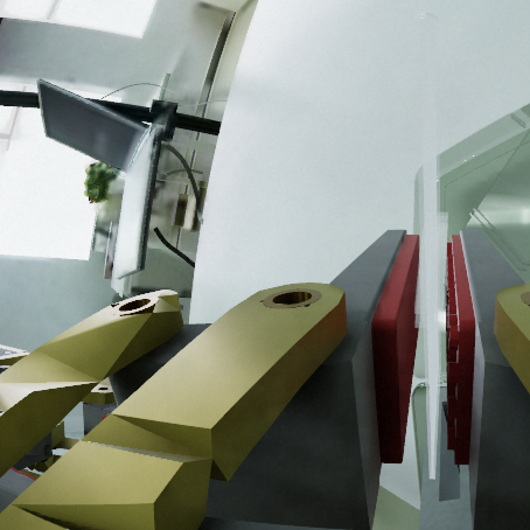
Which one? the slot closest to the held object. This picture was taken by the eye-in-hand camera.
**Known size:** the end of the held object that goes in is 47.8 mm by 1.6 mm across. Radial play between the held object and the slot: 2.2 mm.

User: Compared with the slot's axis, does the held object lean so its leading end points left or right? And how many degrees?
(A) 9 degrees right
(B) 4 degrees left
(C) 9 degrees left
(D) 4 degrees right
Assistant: C
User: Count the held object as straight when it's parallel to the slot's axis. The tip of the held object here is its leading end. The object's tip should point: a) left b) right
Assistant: b
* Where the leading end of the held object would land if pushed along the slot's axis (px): (441, 439)
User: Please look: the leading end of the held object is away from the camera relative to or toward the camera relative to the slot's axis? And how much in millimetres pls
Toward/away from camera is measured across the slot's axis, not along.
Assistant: Away, 2.9 mm
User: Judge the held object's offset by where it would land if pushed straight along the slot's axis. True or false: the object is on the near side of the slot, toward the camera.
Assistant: False
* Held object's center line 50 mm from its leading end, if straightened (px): (396, 264)
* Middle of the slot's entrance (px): (449, 443)
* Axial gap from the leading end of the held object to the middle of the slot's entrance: 8.9 mm
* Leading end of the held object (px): (435, 417)
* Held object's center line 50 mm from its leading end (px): (433, 279)
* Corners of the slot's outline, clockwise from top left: (441, 401), (457, 399), (460, 498), (439, 501)
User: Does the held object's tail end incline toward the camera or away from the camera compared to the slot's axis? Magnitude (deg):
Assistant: Toward, 17 degrees
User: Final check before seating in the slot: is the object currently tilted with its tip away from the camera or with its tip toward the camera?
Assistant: It is tilted with its tip 17° away from the camera.
